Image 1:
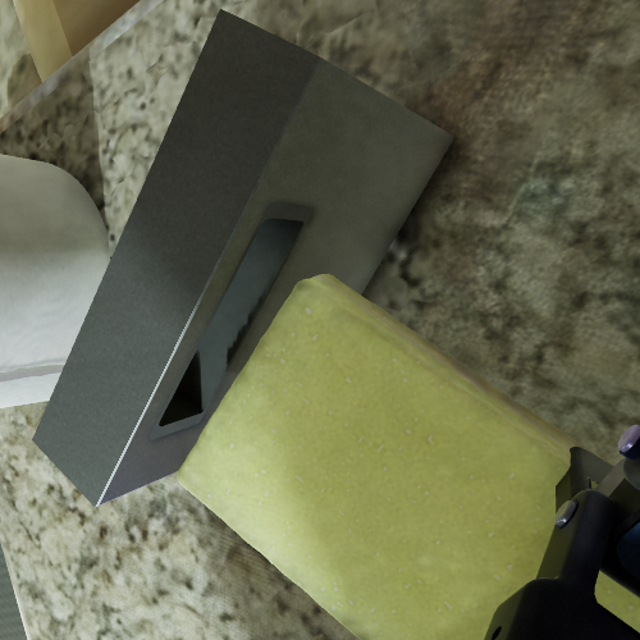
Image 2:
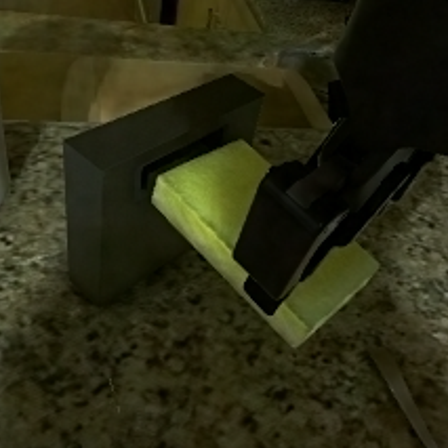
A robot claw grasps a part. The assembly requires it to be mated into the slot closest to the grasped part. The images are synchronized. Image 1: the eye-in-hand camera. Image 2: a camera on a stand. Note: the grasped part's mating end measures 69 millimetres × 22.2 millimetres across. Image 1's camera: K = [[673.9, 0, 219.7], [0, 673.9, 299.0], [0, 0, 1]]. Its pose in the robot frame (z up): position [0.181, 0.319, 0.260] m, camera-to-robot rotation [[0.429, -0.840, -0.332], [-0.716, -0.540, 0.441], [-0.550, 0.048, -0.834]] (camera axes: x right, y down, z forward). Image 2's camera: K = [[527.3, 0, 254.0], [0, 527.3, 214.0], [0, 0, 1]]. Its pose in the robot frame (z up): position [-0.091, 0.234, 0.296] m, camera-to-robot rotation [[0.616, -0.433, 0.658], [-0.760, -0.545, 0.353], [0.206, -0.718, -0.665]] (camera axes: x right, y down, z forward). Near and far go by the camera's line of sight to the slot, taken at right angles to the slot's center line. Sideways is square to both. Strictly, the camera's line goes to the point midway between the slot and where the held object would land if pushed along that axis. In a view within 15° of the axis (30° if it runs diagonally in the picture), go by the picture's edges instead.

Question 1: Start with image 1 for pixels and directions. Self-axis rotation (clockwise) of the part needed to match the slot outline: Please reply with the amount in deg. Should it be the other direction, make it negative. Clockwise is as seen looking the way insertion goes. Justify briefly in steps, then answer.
Across its leading end, its midline runs from (190,465) to (308,273)
Matched to the slot, that would run from (189,465) to (308,273)
So it's rolled about 0°
=> 0
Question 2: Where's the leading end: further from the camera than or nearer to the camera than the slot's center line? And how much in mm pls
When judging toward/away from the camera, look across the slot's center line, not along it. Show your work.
Image 1: leading end at (245,375), slot at (230,325)
Image 2: leading end at (196,167), slot at (184,160)
Let g be the gap along the axis, d the offset away from image 1's camera, and s the offset downward in image 1
s ≈ 8.3 mm
In image 1 it looks 11.6 mm out along the axis: 0.91 g + 0.41 d - 0.01 s = 11.6
In image 2 it looks -1.3 mm across the axis (down is positive): 0.94 d + 0.35 s = -1.3
Solving: g = 14.9 mm, d = -4.5 mm
=> Nearer, 4.5 mm
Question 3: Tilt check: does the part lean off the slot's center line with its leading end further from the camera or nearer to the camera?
Nearer
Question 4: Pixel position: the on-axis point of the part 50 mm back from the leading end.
(399,494)
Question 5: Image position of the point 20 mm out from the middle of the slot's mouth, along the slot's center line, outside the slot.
(282,365)
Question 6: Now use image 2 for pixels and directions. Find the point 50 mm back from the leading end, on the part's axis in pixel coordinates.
(255,223)
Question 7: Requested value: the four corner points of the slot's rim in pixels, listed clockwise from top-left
(142,167), (224,126), (218,155), (139,198)
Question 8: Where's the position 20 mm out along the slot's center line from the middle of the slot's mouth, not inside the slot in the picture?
(207,177)
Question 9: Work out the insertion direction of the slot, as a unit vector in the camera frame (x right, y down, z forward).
[-0.76, -0.54, 0.35]
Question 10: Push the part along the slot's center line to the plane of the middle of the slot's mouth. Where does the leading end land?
(178,154)
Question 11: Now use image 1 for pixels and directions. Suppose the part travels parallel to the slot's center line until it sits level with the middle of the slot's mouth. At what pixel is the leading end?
(207,344)
